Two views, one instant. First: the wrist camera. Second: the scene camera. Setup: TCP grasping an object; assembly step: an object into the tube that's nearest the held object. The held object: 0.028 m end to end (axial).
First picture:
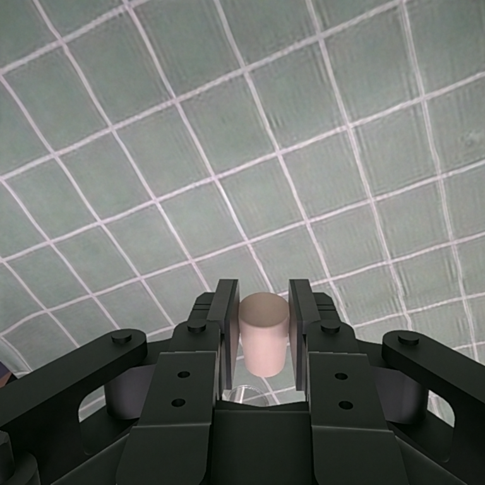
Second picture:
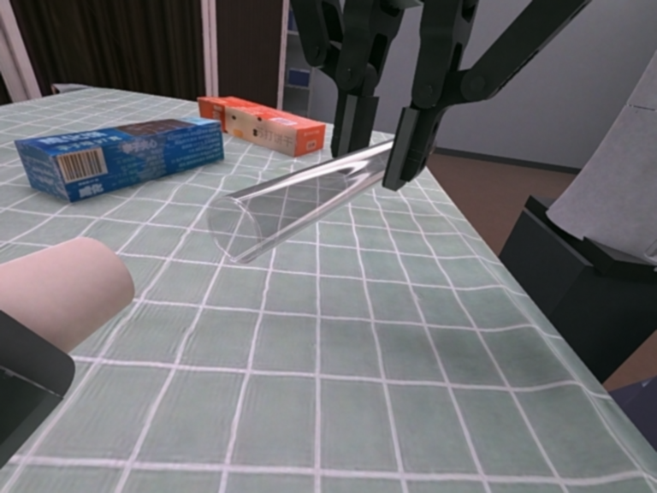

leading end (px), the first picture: [264, 361]
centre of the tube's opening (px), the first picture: [247, 403]
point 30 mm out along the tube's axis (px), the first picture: [260, 357]
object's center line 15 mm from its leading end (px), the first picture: [264, 334]
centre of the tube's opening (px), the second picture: [231, 232]
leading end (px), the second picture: [104, 272]
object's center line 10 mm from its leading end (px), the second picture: [48, 302]
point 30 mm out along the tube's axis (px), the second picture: [118, 284]
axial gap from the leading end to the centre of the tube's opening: 0.0312 m
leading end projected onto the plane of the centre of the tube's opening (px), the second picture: [226, 220]
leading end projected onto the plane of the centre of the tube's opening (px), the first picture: [251, 410]

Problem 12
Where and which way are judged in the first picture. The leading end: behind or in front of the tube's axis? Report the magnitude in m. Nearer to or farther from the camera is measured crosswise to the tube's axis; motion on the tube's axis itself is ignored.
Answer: 0.0026 m in front

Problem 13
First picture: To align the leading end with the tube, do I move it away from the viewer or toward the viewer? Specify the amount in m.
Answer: 0.0026 m away

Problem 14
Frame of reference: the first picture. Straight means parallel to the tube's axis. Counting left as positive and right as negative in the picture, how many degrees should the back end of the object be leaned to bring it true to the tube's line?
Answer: -10.8°

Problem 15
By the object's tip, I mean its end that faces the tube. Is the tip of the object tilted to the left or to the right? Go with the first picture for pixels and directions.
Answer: The tip is tilted to the right.

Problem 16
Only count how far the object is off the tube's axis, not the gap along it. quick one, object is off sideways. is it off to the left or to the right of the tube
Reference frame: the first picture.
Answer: to the right

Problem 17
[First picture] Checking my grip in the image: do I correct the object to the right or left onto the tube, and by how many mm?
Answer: Left, 2.2 mm

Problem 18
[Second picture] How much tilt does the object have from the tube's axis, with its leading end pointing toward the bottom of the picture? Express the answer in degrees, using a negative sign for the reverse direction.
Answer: -6.6
